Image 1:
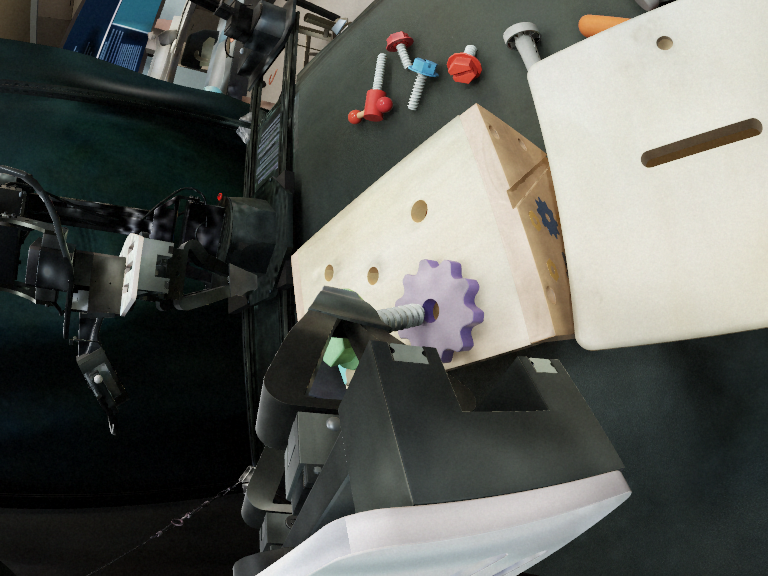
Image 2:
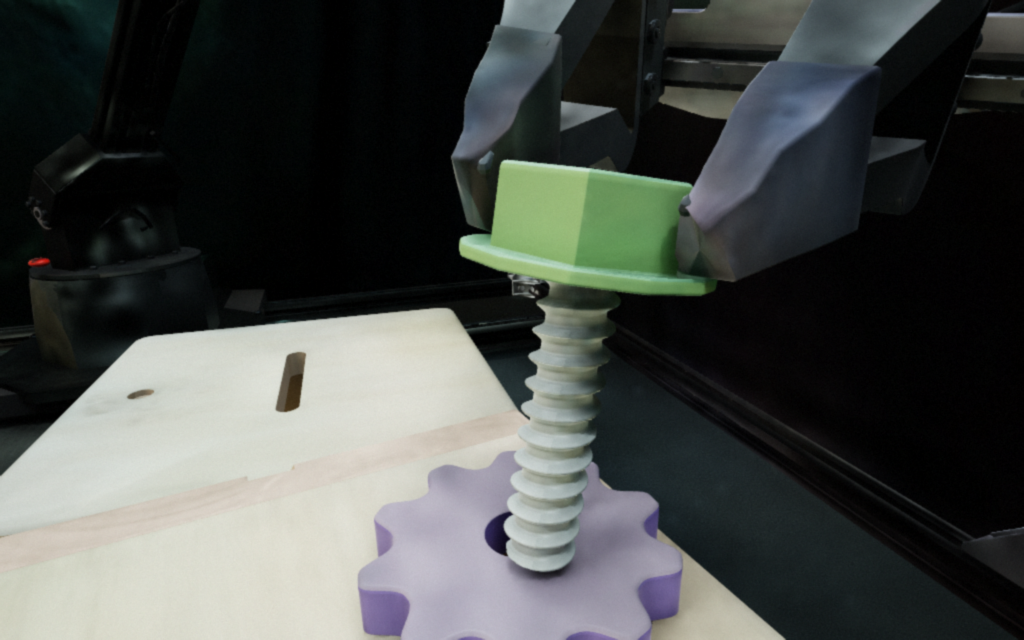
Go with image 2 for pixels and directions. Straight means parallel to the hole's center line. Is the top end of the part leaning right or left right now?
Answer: Right
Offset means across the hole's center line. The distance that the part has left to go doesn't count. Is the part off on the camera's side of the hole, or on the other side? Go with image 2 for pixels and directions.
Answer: the camera's side
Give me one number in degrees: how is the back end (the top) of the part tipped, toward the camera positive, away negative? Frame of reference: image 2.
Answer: -5°
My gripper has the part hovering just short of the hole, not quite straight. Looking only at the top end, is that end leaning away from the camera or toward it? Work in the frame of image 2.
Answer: Away from the camera.
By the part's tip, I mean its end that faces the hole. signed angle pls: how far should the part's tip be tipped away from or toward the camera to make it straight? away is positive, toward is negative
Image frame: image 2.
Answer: +5°
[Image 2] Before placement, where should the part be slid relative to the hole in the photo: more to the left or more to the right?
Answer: It should be slid more to the left.
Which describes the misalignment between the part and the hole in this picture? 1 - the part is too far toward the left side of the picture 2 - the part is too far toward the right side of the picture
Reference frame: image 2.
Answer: 2
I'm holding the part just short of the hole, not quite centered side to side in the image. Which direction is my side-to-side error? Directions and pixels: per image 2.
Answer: Rightward.
